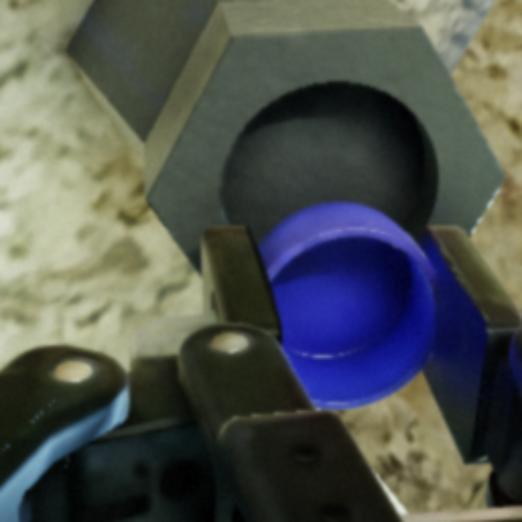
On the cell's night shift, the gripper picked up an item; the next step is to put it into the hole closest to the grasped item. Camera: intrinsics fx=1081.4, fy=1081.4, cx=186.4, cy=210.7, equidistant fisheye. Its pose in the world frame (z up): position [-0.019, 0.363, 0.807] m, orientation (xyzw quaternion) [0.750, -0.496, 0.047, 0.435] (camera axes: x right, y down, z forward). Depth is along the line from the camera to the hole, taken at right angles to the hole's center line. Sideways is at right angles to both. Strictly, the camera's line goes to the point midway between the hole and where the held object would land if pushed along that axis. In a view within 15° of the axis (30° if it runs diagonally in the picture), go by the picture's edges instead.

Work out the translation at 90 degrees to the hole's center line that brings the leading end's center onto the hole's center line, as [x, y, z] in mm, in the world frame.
[12.4, 5.2, -4.9]
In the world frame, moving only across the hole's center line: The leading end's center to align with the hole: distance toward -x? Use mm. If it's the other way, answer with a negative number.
-12.4
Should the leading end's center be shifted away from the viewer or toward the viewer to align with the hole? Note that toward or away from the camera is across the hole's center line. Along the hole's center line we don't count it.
Toward
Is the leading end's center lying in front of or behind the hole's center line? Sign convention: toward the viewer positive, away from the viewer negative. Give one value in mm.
-13.0
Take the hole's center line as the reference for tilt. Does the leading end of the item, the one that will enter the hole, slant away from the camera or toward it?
away
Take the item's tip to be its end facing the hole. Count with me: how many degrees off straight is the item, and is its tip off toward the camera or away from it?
3 degrees, away from the camera.
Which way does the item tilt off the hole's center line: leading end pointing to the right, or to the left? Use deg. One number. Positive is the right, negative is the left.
-2
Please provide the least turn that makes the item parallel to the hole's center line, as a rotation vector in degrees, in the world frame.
[1, -2, 2]
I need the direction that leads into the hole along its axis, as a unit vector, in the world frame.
[-0.08, -0.58, -0.81]
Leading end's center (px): (329, 282)
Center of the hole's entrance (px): (331, 189)
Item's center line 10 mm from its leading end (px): (341, 306)
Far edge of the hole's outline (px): (369, 281)
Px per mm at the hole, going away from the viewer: 5.8
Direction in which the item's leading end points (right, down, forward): [-0.05, -0.31, 0.95]
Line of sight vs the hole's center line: 22 deg
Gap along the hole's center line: 4.3 mm
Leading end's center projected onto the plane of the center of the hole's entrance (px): (325, 271)
